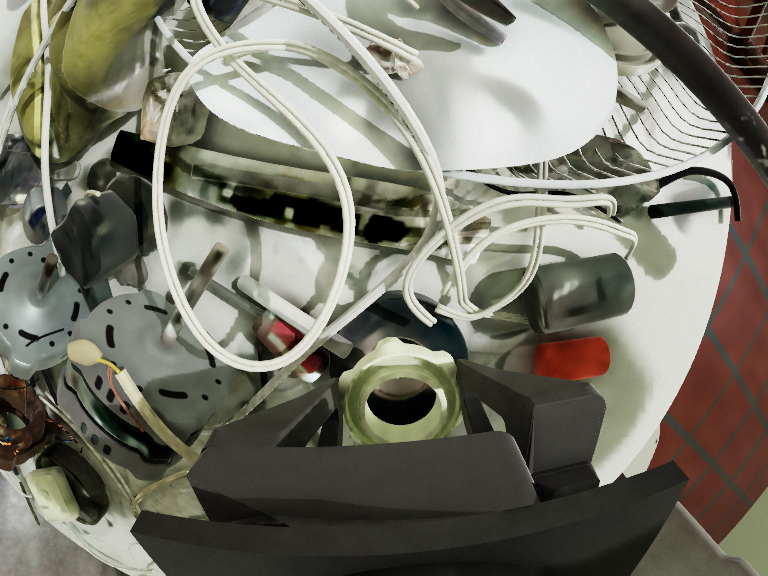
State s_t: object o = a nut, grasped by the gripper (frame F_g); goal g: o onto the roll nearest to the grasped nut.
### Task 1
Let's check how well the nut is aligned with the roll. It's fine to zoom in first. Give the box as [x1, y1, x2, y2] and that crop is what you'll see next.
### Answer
[240, 190, 550, 500]
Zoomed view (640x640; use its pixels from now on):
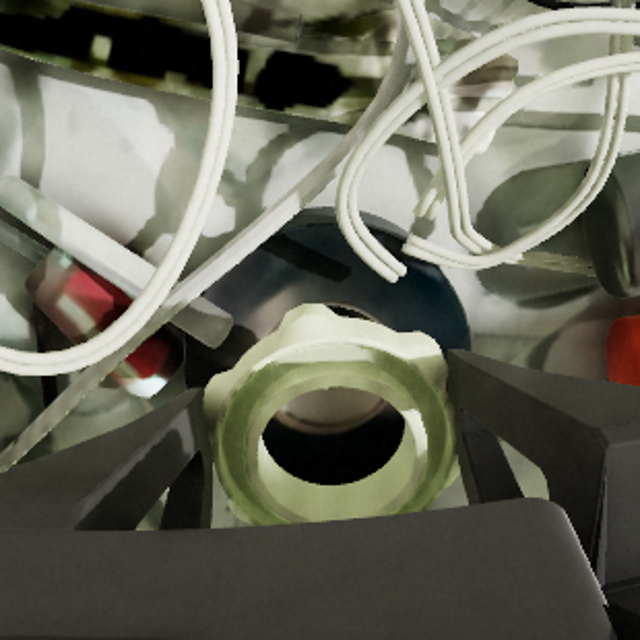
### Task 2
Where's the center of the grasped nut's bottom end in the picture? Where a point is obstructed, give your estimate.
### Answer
(333, 424)
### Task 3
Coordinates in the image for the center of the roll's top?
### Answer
(329, 366)
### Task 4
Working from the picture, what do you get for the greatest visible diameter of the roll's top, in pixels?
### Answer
291
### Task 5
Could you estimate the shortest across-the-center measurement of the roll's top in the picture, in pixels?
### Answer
264
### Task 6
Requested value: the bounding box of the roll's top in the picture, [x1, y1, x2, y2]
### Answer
[184, 225, 474, 489]
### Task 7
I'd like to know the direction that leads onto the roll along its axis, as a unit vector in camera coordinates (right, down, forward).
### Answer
[0.00, -0.19, 0.98]
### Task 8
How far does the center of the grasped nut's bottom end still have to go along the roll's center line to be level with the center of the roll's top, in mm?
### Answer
43 mm
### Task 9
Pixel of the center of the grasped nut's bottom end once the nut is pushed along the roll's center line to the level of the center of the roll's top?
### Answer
(326, 348)
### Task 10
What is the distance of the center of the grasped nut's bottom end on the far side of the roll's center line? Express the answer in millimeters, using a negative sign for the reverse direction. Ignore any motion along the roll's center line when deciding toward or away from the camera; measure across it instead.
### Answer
-5
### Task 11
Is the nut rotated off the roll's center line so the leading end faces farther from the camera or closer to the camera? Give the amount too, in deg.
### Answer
0°
